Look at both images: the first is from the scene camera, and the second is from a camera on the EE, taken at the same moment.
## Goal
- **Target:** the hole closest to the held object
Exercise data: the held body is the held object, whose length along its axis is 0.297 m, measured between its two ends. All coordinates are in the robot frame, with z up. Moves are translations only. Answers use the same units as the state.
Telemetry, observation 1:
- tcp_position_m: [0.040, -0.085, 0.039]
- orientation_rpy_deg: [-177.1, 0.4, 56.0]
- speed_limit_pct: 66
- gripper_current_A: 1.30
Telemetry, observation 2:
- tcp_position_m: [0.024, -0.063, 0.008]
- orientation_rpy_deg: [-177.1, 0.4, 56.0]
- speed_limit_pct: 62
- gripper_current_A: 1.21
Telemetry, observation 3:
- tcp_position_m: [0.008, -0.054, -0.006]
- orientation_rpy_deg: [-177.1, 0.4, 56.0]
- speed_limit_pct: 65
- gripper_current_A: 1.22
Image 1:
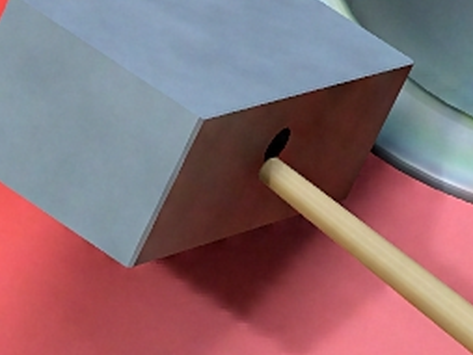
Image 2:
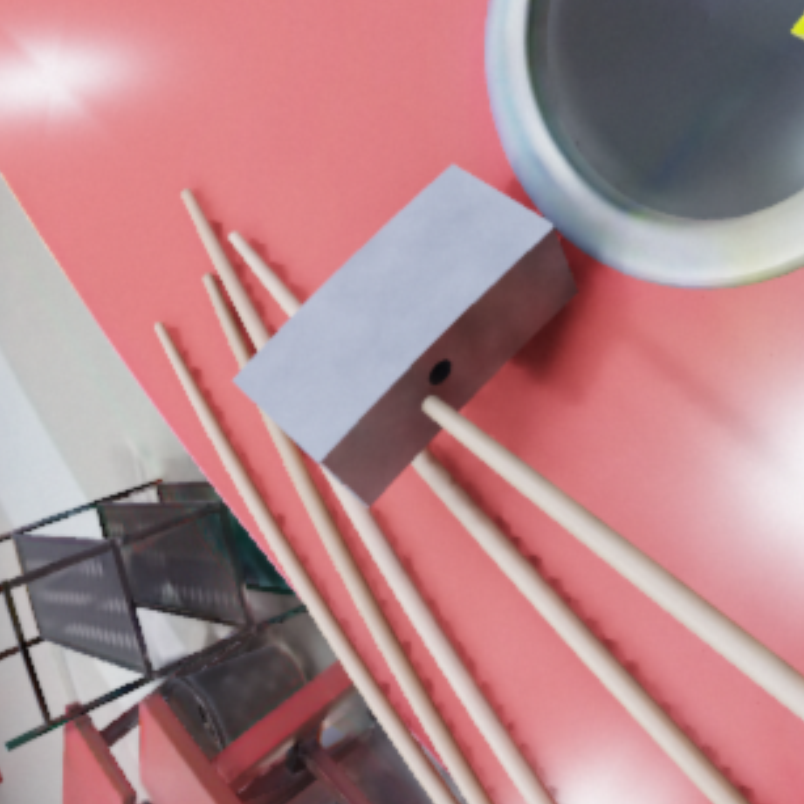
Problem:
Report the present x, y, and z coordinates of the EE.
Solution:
[0.008, -0.054, -0.006]
